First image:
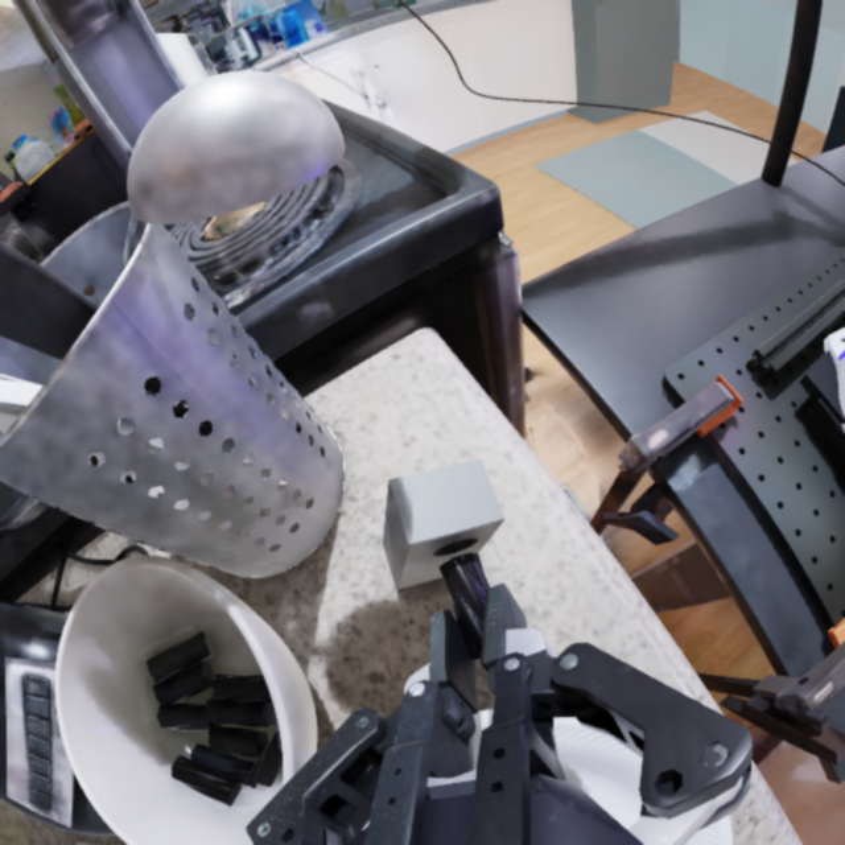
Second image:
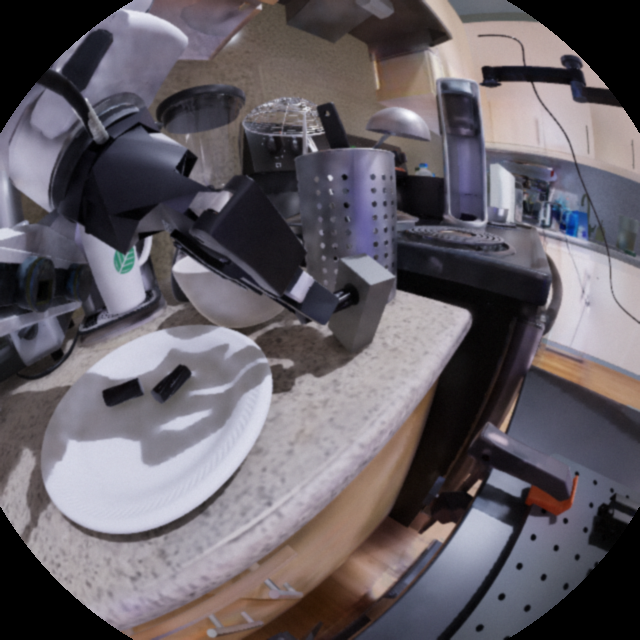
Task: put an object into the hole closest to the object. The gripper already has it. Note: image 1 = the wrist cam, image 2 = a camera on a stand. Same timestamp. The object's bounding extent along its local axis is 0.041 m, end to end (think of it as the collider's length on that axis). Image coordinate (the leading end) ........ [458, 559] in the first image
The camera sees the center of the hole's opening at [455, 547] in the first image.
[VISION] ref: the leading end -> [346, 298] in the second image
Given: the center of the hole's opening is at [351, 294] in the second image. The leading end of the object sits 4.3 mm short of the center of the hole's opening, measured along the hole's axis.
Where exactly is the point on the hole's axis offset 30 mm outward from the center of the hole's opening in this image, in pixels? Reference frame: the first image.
[480, 618]

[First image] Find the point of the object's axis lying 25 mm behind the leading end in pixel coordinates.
[478, 618]

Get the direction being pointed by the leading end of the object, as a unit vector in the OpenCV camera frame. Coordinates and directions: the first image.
[-0.29, -0.81, 0.51]

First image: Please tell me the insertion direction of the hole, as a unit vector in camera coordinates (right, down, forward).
[-0.29, -0.81, 0.51]

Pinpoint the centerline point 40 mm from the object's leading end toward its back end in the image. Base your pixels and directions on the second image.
[300, 314]

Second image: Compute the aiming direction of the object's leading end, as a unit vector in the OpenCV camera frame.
[0.84, -0.32, 0.44]

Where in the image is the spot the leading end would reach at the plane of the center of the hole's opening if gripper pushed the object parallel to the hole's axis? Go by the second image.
[350, 296]

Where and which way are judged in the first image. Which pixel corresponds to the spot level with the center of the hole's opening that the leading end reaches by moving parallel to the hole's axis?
[454, 549]

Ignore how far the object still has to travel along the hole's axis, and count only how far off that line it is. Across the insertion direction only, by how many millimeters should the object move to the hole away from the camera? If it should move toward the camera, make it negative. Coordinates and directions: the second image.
-1.6 mm

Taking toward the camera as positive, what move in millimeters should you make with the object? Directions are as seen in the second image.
1.6 mm

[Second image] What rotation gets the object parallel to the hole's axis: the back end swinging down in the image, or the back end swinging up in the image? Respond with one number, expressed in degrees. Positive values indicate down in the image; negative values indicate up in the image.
0
